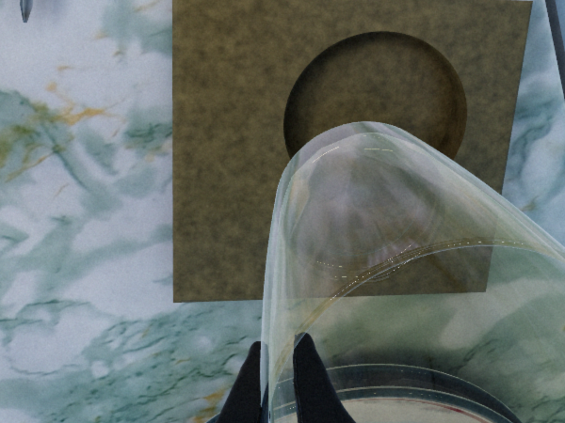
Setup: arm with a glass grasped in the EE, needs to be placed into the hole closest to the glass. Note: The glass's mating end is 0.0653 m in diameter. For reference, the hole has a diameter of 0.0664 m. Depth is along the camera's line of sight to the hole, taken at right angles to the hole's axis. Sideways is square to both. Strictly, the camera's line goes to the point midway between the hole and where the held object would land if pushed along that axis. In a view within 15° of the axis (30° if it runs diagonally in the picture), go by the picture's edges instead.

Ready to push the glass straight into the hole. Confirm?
Not yet. Shift the glass 18.6 mm to the right and 22.3 mm toward the viewer. Then guide it straight in.
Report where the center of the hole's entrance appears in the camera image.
[377, 123]
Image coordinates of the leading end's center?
[358, 197]
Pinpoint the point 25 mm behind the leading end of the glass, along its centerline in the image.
[375, 235]
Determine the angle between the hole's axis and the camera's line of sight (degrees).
25°
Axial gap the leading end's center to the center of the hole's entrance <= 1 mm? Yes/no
yes
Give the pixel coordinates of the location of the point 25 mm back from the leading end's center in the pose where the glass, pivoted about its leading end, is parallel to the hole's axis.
[375, 234]
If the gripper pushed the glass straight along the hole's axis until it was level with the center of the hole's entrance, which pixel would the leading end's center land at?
[358, 196]
